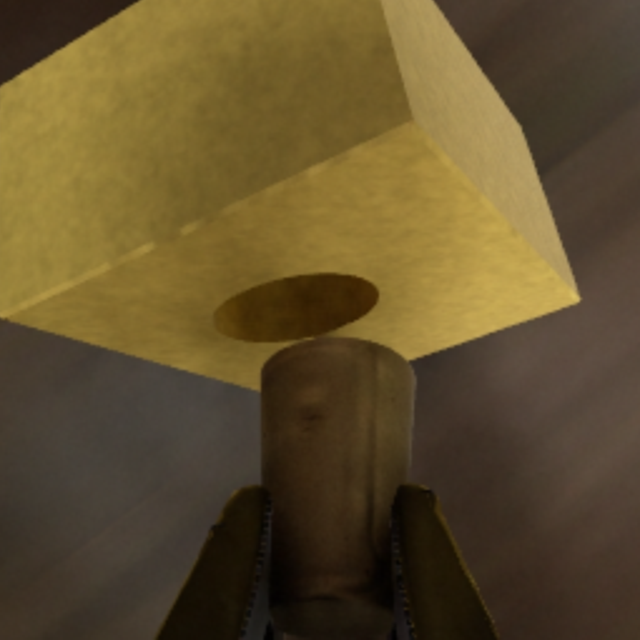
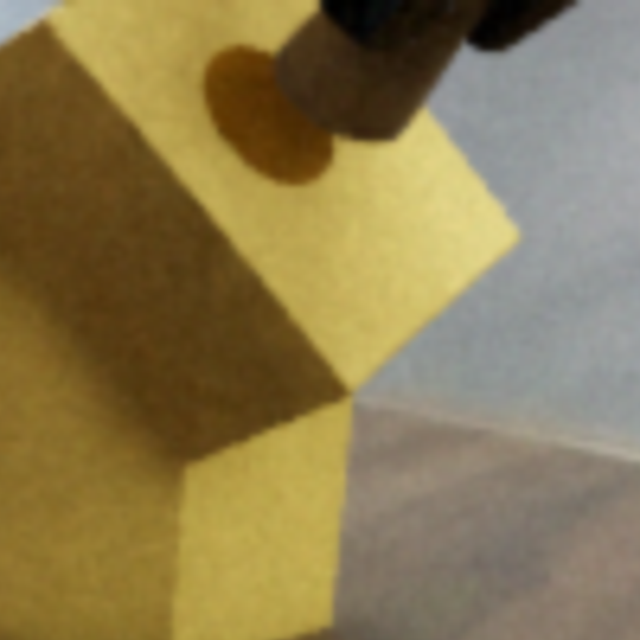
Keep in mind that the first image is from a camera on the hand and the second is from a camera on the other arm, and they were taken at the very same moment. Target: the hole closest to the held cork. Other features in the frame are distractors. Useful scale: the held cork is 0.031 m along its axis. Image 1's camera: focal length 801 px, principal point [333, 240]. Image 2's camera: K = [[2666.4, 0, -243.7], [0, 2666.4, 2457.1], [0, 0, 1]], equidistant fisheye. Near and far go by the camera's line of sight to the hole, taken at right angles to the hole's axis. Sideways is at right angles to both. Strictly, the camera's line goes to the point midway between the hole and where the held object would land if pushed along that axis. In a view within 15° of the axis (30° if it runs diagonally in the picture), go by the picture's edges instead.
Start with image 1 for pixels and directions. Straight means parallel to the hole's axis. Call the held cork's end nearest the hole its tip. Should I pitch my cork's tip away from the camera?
No.
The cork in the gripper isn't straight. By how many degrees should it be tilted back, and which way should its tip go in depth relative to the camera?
15°, tip toward the camera
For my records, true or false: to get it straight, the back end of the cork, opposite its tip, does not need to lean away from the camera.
False
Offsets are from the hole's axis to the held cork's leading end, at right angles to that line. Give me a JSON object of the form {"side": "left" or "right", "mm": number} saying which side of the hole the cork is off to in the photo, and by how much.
{"side": "right", "mm": 4}
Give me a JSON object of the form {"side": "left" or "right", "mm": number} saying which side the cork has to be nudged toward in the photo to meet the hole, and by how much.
{"side": "left", "mm": 4}
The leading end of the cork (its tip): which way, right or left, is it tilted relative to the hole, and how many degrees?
Right, 11°
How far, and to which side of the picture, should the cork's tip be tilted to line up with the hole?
11° to the left
